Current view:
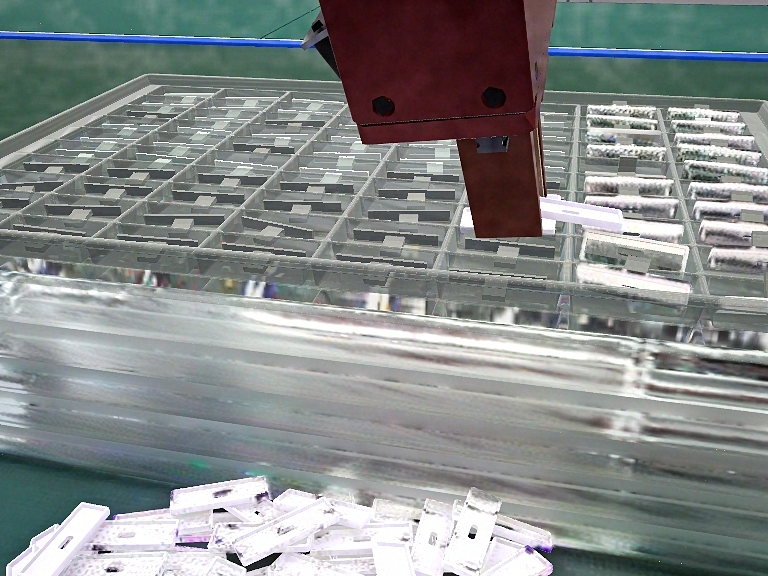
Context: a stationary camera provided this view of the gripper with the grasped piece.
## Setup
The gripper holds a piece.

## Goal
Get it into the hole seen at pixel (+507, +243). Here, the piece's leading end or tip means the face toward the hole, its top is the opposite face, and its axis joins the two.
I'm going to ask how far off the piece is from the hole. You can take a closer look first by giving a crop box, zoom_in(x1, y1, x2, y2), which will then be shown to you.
zoom_in(340, 30, 720, 410)
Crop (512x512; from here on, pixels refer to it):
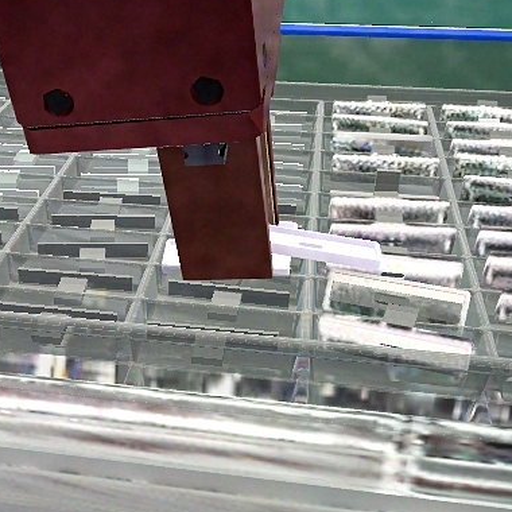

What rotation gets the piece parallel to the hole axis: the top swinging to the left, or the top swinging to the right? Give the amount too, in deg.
6° left

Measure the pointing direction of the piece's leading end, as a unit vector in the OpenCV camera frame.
[-0.09, 0.86, 0.51]

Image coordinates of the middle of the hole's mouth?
[225, 287]

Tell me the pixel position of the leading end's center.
[309, 250]

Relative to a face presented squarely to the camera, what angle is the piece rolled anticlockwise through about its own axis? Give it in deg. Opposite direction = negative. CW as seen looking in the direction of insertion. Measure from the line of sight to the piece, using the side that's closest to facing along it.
6

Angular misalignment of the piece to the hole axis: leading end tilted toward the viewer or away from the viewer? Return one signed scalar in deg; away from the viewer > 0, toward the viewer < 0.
1

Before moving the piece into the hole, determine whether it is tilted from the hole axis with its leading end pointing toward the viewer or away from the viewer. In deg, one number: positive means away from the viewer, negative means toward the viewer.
1

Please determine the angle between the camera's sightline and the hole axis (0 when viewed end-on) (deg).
65

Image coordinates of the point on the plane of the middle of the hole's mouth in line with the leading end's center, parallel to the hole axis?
[305, 284]

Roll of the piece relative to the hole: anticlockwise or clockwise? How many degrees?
2° anticlockwise

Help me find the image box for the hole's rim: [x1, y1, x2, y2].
[143, 265, 304, 311]

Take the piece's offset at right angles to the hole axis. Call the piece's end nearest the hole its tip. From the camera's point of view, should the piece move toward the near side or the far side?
Toward the near side.

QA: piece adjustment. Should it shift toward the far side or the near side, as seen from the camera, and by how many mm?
Near side, 5.4 mm
